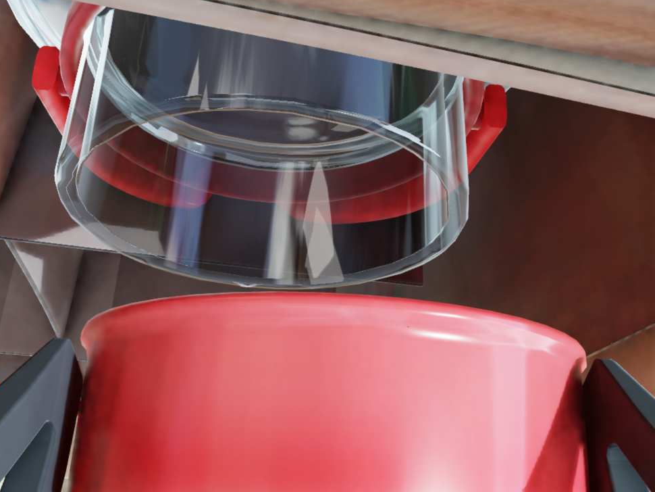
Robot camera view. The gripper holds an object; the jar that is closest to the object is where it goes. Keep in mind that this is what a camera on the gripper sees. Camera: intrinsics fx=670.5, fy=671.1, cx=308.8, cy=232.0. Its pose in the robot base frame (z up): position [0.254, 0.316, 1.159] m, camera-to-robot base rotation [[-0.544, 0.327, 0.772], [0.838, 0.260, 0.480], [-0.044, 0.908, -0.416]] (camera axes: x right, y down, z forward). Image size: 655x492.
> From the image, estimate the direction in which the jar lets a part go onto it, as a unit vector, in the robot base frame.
[0.00, 0.00, -1.00]

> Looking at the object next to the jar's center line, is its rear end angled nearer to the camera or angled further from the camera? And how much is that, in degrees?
4° further

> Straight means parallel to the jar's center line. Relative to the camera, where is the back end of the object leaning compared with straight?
Away from the camera

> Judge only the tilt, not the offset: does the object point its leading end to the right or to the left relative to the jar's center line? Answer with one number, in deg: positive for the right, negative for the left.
0

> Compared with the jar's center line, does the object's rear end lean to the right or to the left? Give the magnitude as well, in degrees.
0°

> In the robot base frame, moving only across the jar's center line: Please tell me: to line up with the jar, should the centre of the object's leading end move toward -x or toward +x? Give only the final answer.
+x

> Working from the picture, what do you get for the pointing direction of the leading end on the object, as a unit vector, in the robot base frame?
[-0.07, -0.03, -1.00]

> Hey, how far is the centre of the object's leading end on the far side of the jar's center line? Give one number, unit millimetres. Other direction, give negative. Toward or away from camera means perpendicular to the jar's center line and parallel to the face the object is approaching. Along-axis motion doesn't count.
+3.3
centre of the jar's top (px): (264, 221)
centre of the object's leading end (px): (329, 355)
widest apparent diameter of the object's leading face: 503 px
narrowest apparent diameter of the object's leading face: 95 px
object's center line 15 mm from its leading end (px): (327, 422)
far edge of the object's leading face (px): (318, 387)
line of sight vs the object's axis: 80°
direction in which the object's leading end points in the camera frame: [0.05, -0.94, 0.35]
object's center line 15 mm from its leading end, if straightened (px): (327, 422)
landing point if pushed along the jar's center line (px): (333, 231)
